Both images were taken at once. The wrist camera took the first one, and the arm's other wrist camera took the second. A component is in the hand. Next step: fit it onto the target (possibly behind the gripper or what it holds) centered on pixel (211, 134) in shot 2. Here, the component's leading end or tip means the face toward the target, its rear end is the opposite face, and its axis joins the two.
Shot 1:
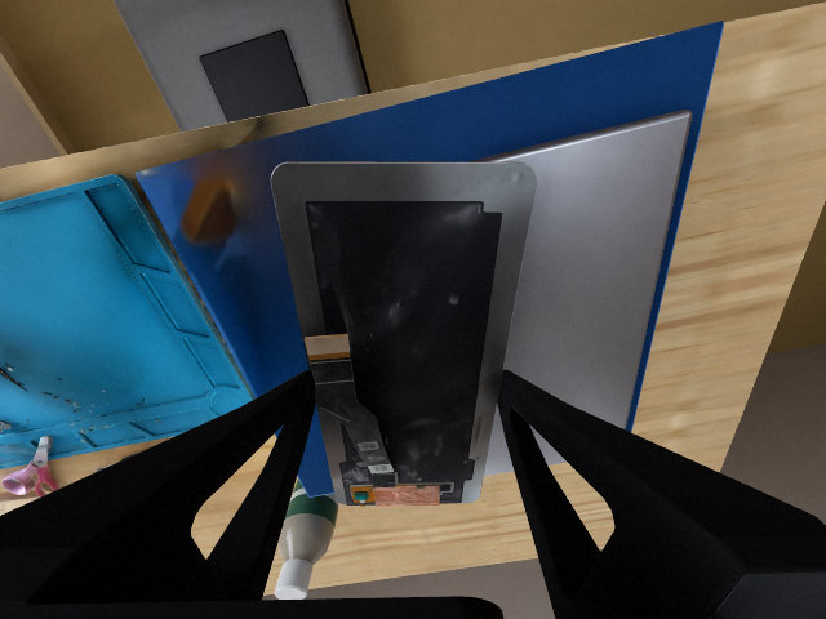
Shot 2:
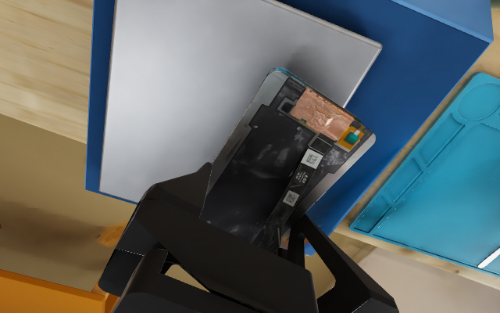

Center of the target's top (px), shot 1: [493, 360]
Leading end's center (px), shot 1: [407, 384]
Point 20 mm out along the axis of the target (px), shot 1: [507, 386]
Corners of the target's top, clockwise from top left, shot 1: [280, 191], [696, 110], [620, 461], [385, 493]
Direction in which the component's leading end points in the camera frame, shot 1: [-0.02, -0.45, 0.89]
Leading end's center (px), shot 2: [254, 194]
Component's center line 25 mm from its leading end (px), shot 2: [253, 221]
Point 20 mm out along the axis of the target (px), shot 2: [205, 147]
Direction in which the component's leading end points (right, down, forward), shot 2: [0.05, -0.50, 0.86]
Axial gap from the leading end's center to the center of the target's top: 28.4 mm
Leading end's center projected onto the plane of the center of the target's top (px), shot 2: [256, 171]
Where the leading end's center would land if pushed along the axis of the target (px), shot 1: [406, 346]
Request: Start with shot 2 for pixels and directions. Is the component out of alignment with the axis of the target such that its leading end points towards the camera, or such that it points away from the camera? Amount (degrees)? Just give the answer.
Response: Away, 1°
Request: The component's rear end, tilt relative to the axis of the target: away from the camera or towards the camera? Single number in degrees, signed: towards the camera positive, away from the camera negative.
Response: 1
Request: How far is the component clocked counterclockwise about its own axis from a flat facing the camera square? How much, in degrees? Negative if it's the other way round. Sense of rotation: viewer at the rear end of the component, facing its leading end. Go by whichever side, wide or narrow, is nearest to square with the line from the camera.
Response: -29
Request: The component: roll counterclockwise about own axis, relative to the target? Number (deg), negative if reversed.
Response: -10
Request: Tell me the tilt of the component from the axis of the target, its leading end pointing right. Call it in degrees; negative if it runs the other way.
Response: -1
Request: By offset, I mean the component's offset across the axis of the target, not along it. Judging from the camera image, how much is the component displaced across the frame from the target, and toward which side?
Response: 39.6 mm toward the right
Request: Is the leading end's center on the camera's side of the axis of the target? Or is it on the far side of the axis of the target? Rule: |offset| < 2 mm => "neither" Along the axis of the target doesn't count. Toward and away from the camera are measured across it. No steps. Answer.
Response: Far side
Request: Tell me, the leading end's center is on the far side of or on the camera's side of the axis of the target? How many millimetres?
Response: Far side, 22.4 mm
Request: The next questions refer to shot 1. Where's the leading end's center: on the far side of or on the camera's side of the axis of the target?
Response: Camera's side
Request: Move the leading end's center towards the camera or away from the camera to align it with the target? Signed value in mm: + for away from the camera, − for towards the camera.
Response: 21.1
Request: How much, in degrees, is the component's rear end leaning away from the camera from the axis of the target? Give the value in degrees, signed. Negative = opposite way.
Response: 1
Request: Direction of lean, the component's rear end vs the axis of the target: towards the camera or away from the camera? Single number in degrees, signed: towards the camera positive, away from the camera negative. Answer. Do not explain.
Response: -1
